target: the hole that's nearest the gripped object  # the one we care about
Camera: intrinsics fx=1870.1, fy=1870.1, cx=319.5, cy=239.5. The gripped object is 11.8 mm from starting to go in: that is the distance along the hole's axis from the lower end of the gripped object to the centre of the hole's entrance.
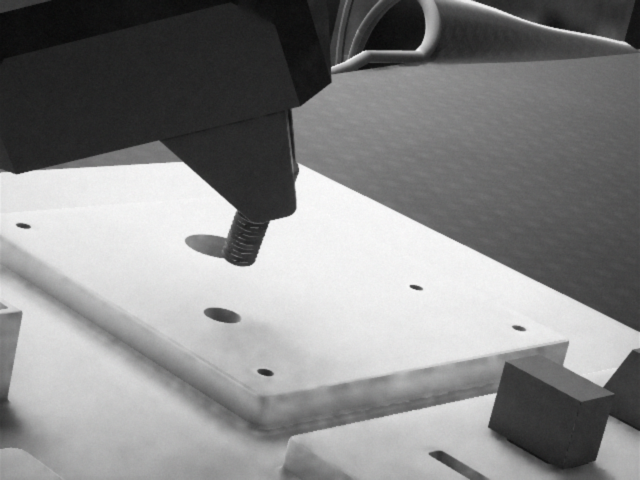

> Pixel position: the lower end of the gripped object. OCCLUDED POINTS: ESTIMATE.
(238,257)

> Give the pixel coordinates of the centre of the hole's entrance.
(222,314)

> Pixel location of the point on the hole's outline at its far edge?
(224,308)

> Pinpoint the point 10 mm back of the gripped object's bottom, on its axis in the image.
(250,223)

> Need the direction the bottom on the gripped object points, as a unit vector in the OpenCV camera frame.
[-0.31, 0.79, 0.53]

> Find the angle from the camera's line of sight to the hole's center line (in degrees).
70 degrees

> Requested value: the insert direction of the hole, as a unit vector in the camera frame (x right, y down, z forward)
[-0.21, 0.93, 0.30]

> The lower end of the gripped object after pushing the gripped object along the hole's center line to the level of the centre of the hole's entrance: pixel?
(228,302)

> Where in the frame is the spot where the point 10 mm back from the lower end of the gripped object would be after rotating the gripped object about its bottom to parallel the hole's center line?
(246,217)

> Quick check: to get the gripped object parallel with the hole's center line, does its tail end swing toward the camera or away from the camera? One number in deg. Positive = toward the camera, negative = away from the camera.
-15

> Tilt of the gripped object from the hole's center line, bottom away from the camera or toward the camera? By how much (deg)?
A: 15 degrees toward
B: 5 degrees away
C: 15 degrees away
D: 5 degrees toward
C

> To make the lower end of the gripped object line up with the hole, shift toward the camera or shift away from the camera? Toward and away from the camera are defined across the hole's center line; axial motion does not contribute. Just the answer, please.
toward

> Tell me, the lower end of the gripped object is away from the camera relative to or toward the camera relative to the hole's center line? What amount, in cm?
away, 0.90 cm

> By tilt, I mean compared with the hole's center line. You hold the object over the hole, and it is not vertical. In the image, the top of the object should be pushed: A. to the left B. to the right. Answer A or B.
A

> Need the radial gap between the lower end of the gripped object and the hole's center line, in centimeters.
0.90 cm
